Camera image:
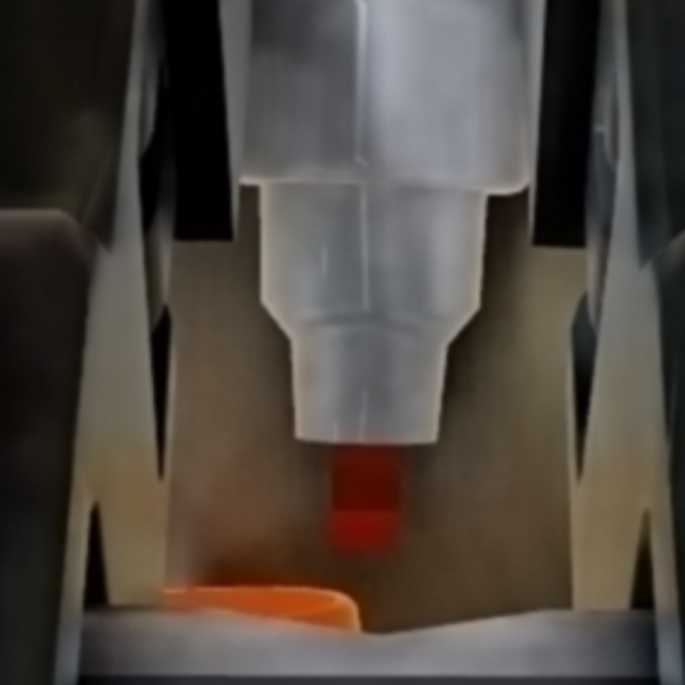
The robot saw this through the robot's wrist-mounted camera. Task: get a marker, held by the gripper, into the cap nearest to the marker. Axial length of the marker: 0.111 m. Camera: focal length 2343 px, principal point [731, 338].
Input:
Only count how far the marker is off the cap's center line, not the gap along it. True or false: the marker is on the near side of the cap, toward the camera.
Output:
False
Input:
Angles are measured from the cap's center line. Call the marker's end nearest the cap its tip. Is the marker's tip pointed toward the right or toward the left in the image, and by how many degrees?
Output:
Toward the left, 3.0°
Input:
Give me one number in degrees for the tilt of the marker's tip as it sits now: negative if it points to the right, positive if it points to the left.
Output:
+3.0°
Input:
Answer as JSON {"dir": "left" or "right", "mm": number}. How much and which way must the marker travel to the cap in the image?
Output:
{"dir": "left", "mm": 7.9}
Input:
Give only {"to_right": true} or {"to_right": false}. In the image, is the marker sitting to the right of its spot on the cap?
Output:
{"to_right": true}
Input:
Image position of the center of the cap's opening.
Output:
[208, 605]
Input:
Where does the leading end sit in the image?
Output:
[362, 551]
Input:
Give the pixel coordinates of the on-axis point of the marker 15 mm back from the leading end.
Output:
[371, 265]
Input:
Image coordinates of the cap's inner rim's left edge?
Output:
[78, 610]
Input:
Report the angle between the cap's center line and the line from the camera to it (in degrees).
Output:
82.6
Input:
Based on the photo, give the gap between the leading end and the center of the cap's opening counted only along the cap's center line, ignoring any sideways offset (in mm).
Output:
2.3
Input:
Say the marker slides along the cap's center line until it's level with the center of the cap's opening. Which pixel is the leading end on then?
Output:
[363, 595]
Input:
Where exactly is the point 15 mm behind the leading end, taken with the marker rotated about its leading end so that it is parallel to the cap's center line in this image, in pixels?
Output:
[356, 265]
